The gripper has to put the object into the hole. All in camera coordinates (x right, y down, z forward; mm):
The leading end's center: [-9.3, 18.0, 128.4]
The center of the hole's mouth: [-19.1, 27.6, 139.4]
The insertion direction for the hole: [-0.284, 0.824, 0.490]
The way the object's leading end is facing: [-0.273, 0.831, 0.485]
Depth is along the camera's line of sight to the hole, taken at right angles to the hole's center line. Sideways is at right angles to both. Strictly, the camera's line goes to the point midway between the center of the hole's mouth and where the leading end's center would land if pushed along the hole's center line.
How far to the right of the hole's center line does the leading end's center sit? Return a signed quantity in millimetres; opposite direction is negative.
5.9
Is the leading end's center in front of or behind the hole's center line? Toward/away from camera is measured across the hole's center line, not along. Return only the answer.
In front
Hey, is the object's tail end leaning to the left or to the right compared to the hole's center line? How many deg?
1 deg left
